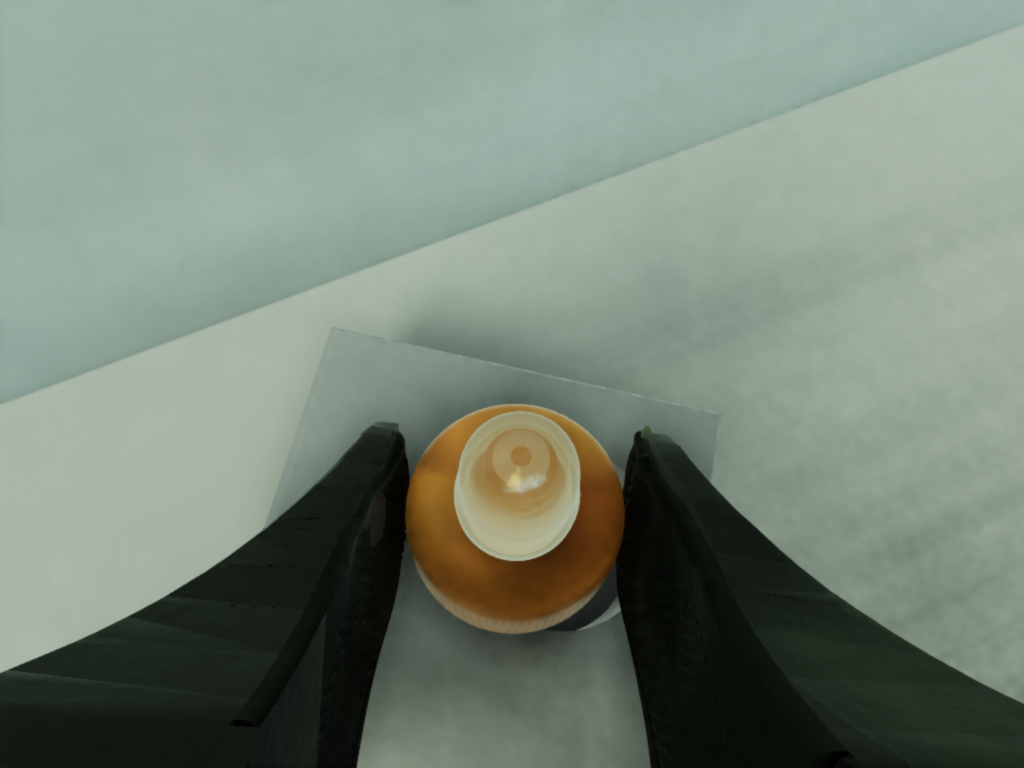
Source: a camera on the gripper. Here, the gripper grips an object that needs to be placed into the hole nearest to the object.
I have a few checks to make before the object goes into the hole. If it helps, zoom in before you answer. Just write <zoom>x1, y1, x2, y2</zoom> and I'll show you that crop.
<zoom>340, 240, 830, 730</zoom>
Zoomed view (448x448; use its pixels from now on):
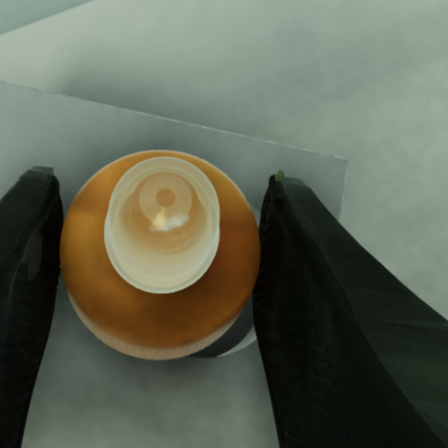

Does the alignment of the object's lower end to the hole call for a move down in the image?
No

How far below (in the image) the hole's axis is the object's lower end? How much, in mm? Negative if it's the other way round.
1

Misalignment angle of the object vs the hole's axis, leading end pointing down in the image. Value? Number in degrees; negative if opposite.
1

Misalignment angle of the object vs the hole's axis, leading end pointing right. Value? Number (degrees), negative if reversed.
1
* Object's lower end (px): (158,261)
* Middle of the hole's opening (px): (202,269)
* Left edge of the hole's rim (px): (118,268)
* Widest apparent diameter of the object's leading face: 189 px
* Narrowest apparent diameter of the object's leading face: 187 px
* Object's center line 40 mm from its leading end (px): (161,201)
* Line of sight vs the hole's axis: 9°
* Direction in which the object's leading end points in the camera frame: [-0.01, 0.35, 0.94]

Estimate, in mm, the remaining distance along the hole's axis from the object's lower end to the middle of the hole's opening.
Can't tell exactly from nearly end-on: roughly 9 to 24 mm. A look from the side would settle it.
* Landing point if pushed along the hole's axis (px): (156,274)
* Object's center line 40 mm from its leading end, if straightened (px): (165,209)
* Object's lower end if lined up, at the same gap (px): (210,254)
